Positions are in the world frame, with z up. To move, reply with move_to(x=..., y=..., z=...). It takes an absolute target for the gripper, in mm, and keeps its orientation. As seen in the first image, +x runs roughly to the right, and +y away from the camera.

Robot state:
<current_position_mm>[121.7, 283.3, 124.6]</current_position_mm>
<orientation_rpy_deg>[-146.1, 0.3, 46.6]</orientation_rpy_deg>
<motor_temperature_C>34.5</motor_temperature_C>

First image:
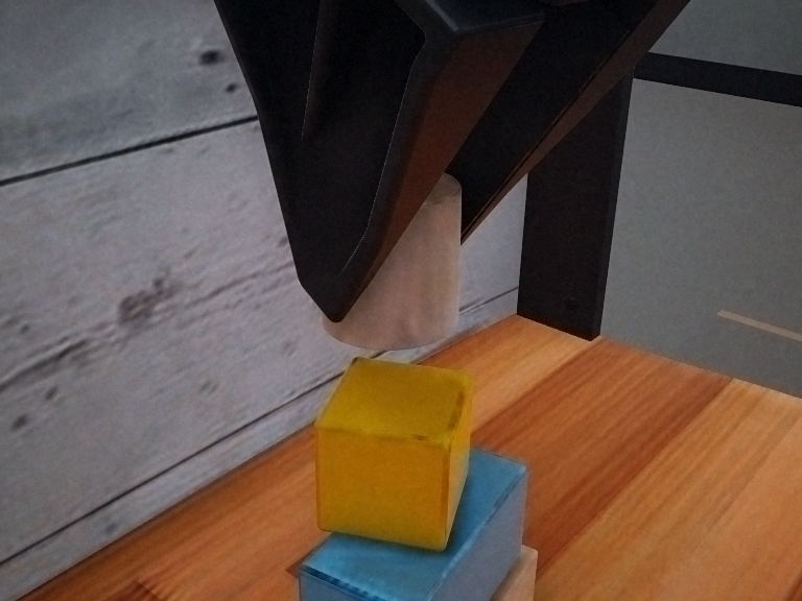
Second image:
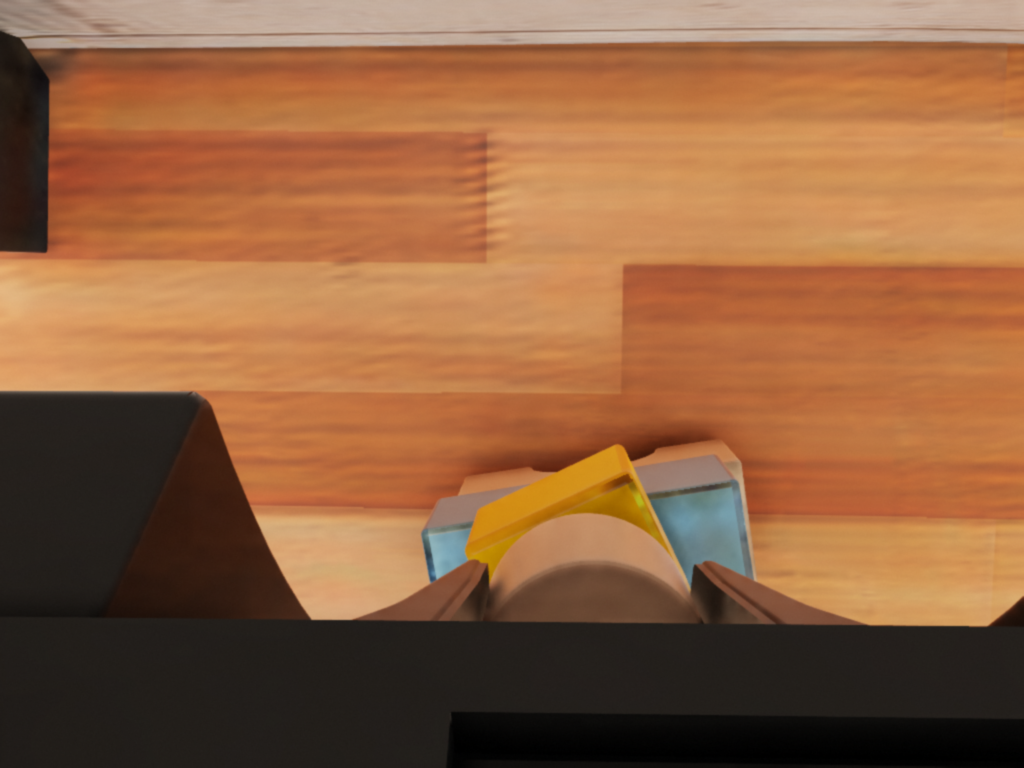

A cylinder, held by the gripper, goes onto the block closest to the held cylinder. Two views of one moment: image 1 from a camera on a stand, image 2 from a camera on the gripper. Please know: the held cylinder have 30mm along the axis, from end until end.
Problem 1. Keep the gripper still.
move_to(x=121.7, y=283.3, z=124.6)

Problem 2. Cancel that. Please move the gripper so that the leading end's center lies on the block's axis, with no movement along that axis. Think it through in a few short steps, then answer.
Now at [121.7, 283.3, 124.6]
Move by [1.8, -1.5, 0.0]
x: 121.7 + 1.8 = 123.5
y: 283.3 - 1.5 = 281.8
z: 124.6 + 0.0 = 124.6
=> move_to(x=123.5, y=281.8, z=124.6)
